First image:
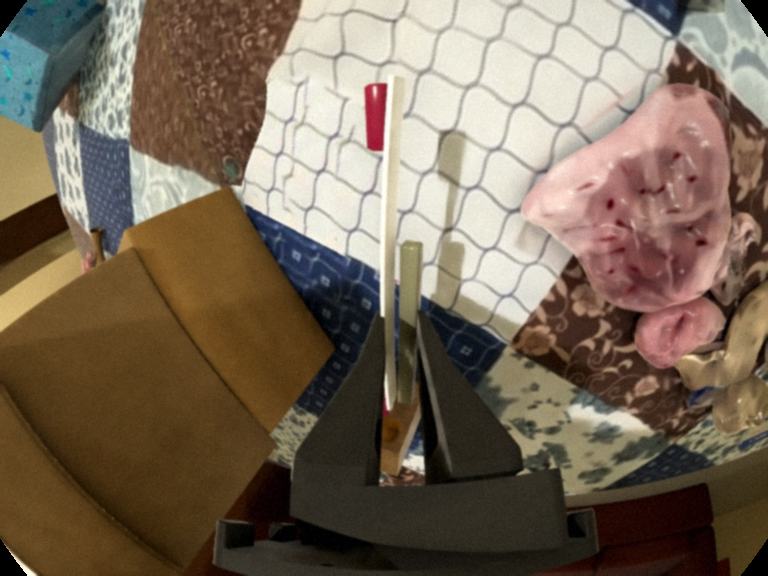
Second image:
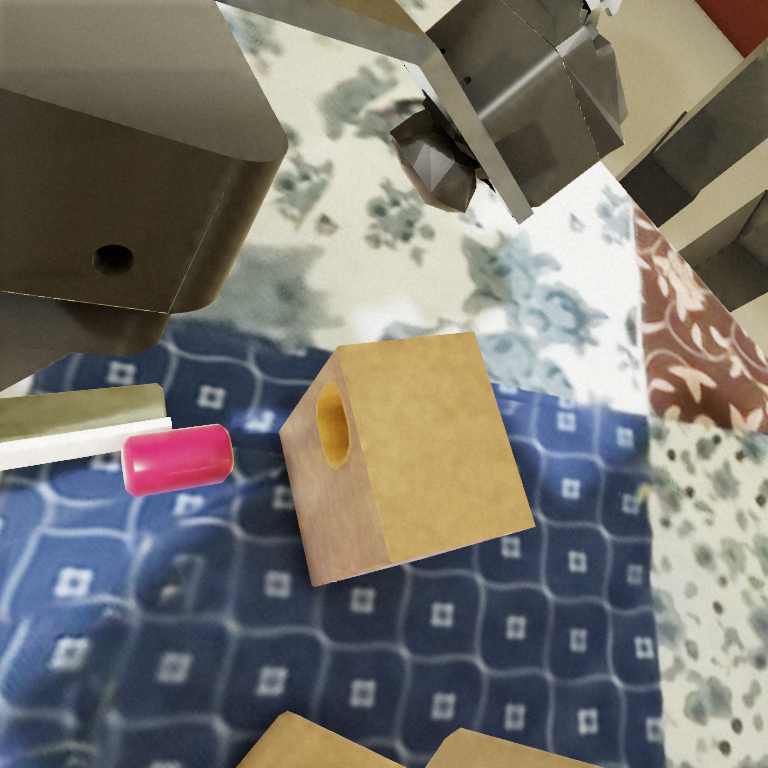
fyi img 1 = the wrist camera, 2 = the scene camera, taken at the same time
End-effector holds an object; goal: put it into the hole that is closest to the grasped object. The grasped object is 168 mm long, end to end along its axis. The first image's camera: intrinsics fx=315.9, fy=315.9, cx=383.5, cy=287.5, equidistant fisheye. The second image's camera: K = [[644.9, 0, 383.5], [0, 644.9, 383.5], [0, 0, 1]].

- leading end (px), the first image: [382, 408]
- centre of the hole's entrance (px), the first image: [387, 429]
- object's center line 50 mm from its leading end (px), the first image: [381, 351]
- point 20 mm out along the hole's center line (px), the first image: [387, 412]
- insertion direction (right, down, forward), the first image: [0.00, 0.86, 0.51]
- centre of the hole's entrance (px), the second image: [332, 425]
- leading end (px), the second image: [227, 452]
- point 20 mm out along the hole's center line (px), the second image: [244, 439]
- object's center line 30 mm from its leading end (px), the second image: [68, 474]
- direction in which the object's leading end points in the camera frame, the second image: [0.89, -0.09, 0.45]
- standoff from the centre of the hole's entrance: 24.3 mm
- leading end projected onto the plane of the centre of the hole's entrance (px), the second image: [336, 434]
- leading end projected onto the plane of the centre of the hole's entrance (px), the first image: [382, 430]
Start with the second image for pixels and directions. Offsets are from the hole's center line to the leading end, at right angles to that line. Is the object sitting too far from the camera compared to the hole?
No
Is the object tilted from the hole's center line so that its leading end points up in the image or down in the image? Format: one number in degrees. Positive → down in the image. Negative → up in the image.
2
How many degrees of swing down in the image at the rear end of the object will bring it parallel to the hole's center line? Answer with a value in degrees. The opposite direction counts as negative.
2
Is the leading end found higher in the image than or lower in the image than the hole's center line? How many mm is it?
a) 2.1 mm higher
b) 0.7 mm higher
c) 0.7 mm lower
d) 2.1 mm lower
d
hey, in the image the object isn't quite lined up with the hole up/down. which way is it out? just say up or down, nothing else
down
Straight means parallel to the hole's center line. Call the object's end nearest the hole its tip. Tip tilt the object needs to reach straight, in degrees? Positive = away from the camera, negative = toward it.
-3°
